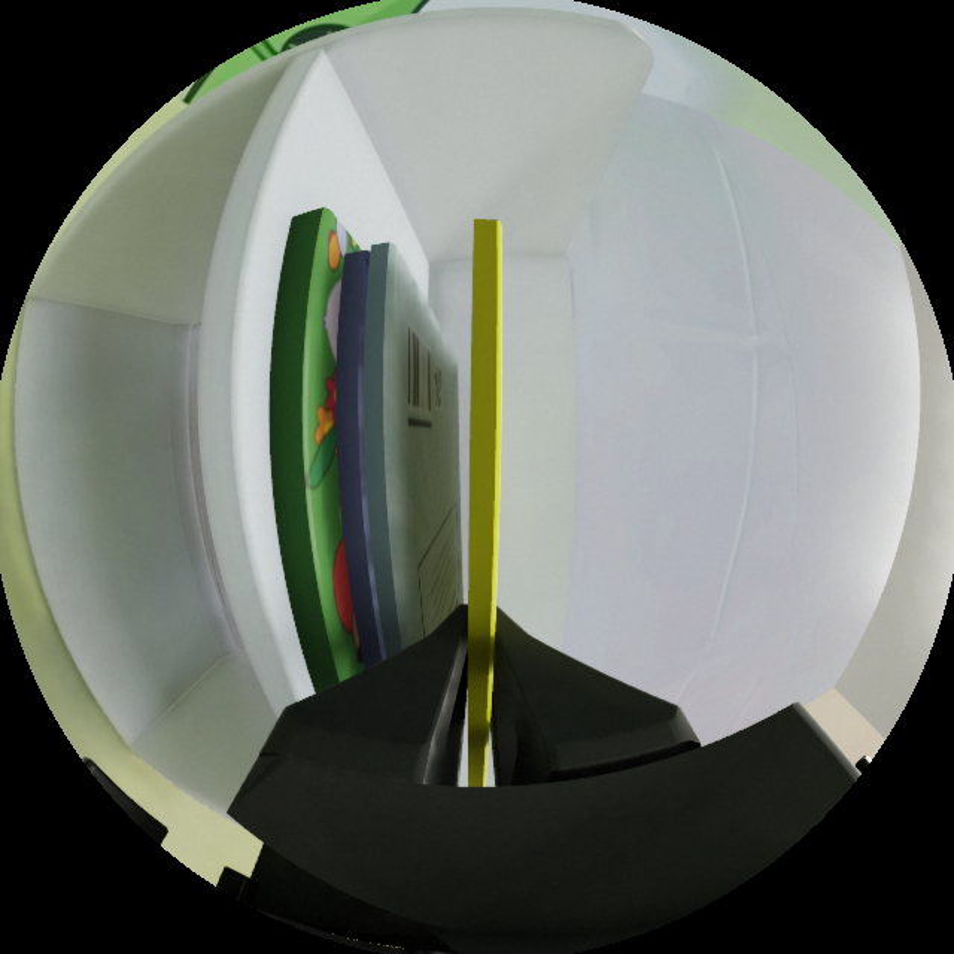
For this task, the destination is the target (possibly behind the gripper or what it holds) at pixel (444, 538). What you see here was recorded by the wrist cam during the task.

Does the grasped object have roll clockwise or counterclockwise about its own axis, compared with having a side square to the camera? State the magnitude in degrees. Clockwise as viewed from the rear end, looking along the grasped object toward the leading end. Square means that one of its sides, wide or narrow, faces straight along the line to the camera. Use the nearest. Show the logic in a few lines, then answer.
Across its leading end, its midline runs from (469, 734) to (474, 329)
Square to the camera, that would run from (469, 788) to (474, 372)
So it's rolled about 25° counterclockwise
So: 25° counterclockwise
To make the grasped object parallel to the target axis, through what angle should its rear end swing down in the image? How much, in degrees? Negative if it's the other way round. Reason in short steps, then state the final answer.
Leading end at (471, 580)
10 mm back along its center line: (492, 580)
If it were straight, that would be at (492, 580)
The difference has a component of 0.2 px down in the image
At about 2.14 px/mm, that's 0.2 / 2.14 = 0.1 mm
Its rear end leans asin(0.1 / 10) = 1° that way, so its leading end points up in the image
So: -1
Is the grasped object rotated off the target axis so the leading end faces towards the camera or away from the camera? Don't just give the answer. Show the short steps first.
If it were straight, the grasped object would be seen about 86° from end-on
It's seen about 90° from end-on
Its rear end leans 90 - 86 = 4° away from the camera, so its leading end points towards the camera
So: Towards
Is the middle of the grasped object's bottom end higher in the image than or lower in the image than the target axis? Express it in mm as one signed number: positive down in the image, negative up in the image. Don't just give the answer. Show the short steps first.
Leading end at (471, 580), target at (444, 538)
Gap along the axis ≈ 11.3 mm
Pushed straight on, it lands at (446, 579)
Its miss has a component of 40.8 px down in the image
Scale that way ≈ 2.18 px/mm
Offset = 40.8 / 2.18 = 18.7 mm
So: 18.7
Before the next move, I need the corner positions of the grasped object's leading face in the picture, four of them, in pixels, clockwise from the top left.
(473, 219), (474, 365), (471, 660), (468, 848)
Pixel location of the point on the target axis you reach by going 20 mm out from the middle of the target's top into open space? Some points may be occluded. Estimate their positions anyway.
(489, 539)
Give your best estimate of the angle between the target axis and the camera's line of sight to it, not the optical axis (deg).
81
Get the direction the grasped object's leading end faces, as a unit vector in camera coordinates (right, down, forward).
[-1.00, -0.01, -0.01]
